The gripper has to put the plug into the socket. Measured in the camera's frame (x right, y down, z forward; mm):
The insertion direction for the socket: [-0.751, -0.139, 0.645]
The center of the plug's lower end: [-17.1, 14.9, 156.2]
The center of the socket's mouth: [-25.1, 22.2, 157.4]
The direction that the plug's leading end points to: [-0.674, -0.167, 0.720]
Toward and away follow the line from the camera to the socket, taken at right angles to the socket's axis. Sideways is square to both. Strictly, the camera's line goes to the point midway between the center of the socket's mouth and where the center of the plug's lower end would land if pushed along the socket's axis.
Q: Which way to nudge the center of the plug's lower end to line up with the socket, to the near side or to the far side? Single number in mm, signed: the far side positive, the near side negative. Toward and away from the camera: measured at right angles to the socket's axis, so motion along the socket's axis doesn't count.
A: -1.5
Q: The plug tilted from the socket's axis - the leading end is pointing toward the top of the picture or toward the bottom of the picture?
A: Up
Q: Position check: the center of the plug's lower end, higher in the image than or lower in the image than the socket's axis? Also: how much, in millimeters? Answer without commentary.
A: Higher, 9.2 mm
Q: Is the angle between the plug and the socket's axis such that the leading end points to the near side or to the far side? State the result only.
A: Far side
